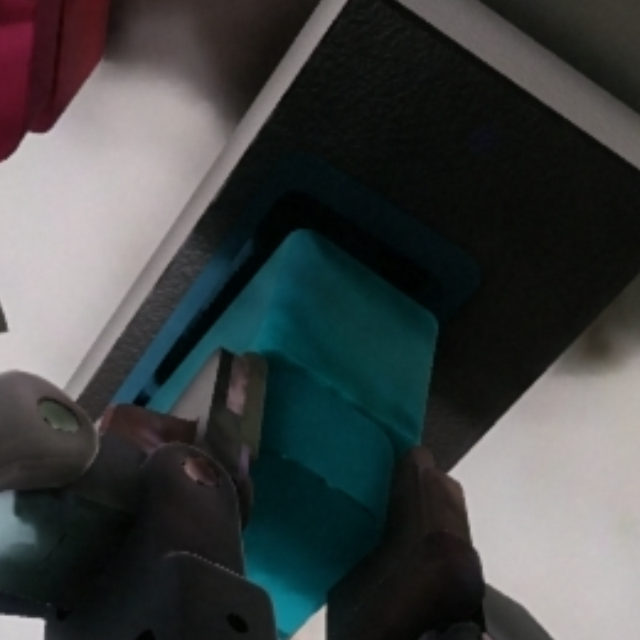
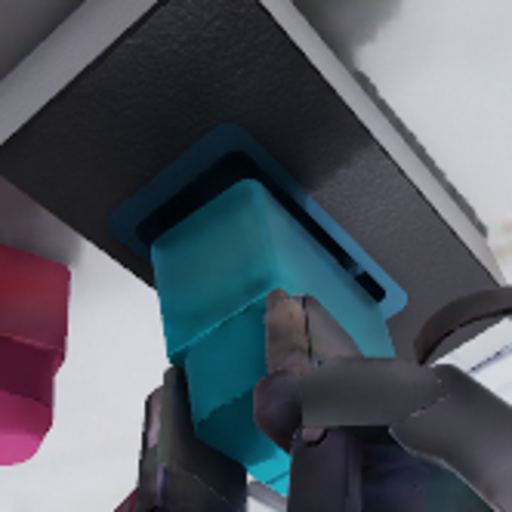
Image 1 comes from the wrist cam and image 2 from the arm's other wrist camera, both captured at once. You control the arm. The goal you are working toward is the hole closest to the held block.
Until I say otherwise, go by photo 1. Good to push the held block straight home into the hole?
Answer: No. Swing the held block's rear end 3.1° right and 3.1° closer to the camera, pivoting on its leading end. Roll it 2.5° counterclockwise, as seen from its rear end. Then slide it straight in.
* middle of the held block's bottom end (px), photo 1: (273, 383)
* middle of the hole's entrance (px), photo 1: (272, 363)
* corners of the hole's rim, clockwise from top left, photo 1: (289, 181), (453, 286), (258, 514), (111, 431)
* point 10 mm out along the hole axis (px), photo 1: (267, 391)
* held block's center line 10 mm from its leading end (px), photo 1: (264, 414)
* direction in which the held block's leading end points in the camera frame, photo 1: [0.17, -0.60, 0.78]
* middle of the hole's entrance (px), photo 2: (268, 265)
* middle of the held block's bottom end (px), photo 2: (273, 280)
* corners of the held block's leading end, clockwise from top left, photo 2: (143, 246), (249, 172), (385, 309), (292, 364)
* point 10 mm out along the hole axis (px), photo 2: (273, 289)
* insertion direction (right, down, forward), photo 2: [-0.17, -0.71, 0.68]
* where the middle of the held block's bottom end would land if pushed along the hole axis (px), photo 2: (269, 263)
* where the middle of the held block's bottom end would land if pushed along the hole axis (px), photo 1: (276, 364)
